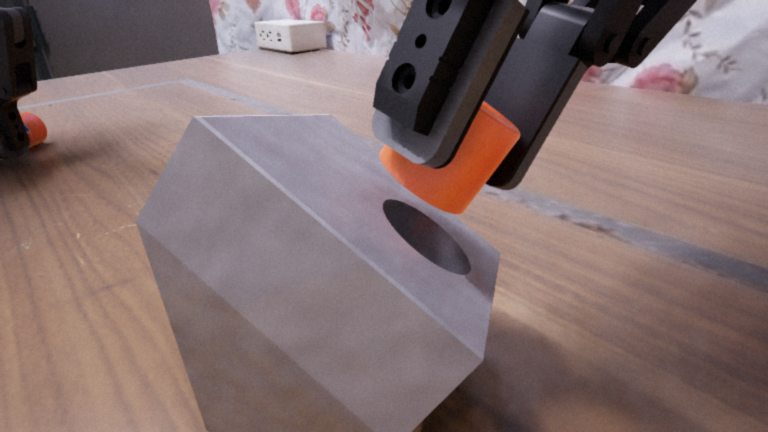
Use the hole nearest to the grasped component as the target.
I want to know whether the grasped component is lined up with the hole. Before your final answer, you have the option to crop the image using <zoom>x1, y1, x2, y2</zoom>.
<zoom>350, 110, 550, 310</zoom>
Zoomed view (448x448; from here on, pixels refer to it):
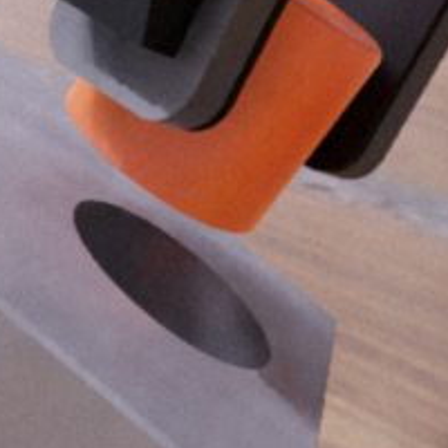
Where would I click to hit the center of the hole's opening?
(173, 280)
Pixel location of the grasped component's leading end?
(161, 160)
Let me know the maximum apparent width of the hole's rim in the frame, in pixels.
248 px
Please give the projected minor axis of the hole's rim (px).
77 px
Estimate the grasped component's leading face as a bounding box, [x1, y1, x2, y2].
[64, 91, 255, 234]
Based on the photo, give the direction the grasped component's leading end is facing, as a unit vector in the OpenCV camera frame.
[-0.54, 0.76, 0.37]
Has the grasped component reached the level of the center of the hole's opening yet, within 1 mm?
No
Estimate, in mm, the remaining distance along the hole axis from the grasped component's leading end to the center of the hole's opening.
8.7 mm
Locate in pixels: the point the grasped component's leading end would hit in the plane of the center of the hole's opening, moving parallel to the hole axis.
(118, 215)
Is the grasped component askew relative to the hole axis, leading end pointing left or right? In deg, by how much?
Right, 2.2 degrees
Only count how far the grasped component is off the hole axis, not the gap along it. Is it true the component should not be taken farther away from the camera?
Yes
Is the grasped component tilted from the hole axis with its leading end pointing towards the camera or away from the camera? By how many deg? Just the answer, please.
Away, 2.5 degrees
